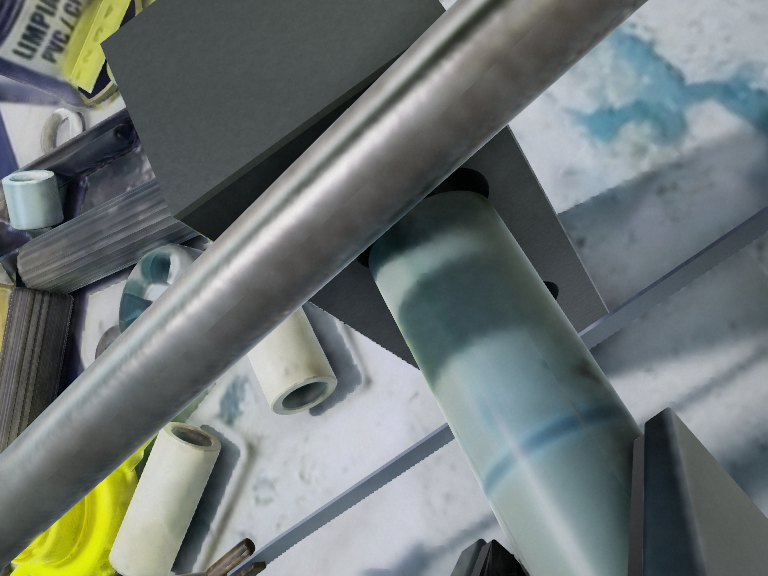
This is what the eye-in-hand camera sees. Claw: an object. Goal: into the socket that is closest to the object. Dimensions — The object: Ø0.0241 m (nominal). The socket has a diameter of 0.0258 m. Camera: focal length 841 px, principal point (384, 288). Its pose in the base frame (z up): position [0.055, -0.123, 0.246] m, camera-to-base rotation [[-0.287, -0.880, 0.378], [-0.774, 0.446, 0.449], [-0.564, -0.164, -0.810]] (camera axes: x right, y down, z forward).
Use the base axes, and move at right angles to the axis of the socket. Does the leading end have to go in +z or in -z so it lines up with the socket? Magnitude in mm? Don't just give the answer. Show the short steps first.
Move right ≈ 0.2 mm, along [0.17, -0.93, -0.34]
Move away from the camera ≈ -4.9 mm, along [-0.06, 0.33, -0.94]
z: 0.2 × -0.34 + -4.9 × -0.94 = 4.5 mm
Final answer: 4.5 mm +z

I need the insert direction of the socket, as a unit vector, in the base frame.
[0.98, 0.18, 0.00]

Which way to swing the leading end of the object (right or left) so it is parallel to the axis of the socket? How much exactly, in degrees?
0°

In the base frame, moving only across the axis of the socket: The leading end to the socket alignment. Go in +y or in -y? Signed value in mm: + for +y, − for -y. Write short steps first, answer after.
Move right ≈ 0.2 mm, along [0.17, -0.93, -0.34]
Move away from the camera ≈ -4.9 mm, along [-0.06, 0.33, -0.94]
y: 0.2 × -0.93 + -4.9 × 0.33 = -1.8 mm
Final answer: -1.8

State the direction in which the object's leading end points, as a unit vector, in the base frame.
[0.97, 0.21, -0.11]

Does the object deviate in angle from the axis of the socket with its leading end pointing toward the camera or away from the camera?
Away

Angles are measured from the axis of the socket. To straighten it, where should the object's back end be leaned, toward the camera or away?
It should be leaned away from the camera.

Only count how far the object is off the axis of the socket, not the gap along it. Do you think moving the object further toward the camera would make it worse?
No

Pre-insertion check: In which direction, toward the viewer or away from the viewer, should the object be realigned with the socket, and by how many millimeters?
Toward the viewer, 4.9 mm
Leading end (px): (431, 240)
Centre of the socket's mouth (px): (421, 221)
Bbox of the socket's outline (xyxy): [353, 167, 489, 269]
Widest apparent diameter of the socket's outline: 153 px
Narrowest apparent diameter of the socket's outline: 76 px
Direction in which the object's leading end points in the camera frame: [-0.38, -0.74, 0.55]
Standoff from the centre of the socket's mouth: 1.4 mm
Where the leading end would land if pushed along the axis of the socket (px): (427, 233)
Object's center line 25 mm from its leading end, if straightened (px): (501, 357)
